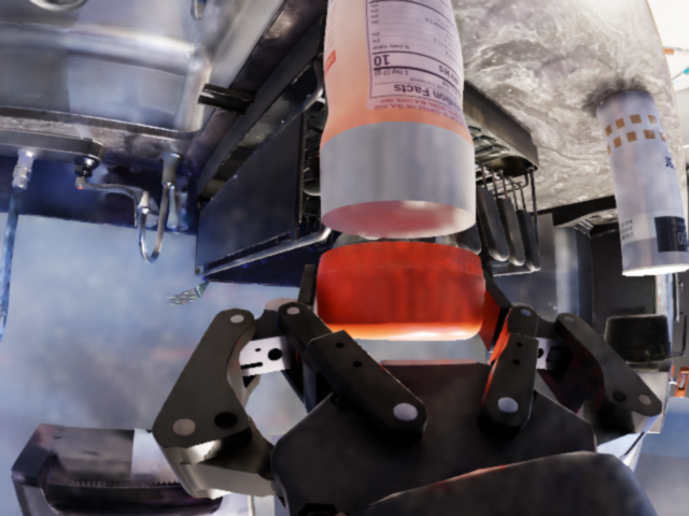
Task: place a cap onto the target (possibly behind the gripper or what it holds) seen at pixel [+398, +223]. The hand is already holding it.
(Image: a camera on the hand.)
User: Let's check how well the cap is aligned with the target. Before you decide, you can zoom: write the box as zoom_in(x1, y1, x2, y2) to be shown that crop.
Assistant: zoom_in(270, 160, 530, 420)
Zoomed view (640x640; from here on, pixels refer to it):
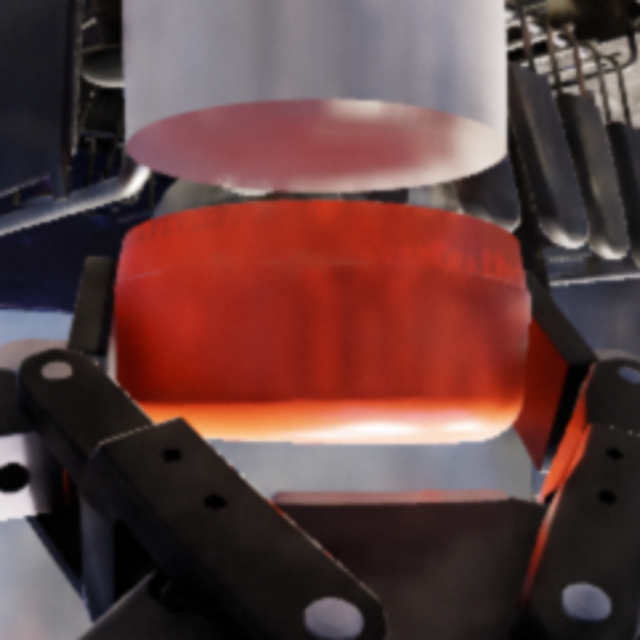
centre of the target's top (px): (316, 156)
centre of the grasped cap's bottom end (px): (321, 249)
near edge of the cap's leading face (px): (322, 198)
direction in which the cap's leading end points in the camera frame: [0.04, -0.98, 0.21]
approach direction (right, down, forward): [0.03, -0.99, 0.14]
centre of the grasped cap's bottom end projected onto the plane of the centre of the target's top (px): (321, 168)
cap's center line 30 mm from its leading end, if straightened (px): (318, 414)

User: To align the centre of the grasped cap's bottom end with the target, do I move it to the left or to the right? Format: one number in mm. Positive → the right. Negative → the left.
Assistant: -0.9

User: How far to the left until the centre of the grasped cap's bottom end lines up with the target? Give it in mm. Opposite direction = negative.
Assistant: 0.9

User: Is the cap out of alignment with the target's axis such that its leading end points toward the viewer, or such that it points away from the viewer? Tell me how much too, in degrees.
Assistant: away, 4 degrees

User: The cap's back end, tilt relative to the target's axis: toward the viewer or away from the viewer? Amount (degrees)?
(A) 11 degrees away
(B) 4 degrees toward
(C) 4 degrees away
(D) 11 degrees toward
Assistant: B

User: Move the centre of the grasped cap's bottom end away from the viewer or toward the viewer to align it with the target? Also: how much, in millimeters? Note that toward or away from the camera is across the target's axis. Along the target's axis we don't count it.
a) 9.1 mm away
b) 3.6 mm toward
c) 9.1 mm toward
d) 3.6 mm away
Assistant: c

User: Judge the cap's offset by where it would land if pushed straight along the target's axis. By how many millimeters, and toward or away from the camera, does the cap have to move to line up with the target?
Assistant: 9.1 mm toward the camera.
